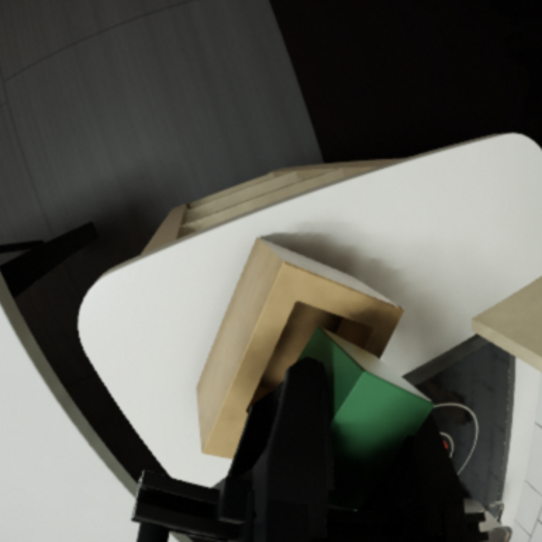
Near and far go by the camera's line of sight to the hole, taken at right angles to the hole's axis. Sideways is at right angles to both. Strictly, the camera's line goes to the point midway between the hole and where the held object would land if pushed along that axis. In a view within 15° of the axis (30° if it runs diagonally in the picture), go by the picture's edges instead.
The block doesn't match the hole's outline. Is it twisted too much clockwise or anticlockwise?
clockwise
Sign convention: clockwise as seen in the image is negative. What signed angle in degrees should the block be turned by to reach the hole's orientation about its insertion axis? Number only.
8
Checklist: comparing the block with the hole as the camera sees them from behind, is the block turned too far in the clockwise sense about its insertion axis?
Yes
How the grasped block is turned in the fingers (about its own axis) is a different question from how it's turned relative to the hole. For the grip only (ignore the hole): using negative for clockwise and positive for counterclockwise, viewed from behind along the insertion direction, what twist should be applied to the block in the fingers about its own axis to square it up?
7°
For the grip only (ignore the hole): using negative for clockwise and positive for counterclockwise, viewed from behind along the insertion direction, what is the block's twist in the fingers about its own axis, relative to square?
-7°
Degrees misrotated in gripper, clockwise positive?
+7°
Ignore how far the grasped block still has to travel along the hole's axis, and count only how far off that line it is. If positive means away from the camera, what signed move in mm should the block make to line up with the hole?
-4.8 mm
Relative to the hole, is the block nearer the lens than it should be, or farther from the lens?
Farther
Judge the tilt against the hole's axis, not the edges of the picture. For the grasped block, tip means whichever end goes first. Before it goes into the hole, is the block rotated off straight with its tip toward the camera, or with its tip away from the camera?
It's rotated with its tip away from the camera.
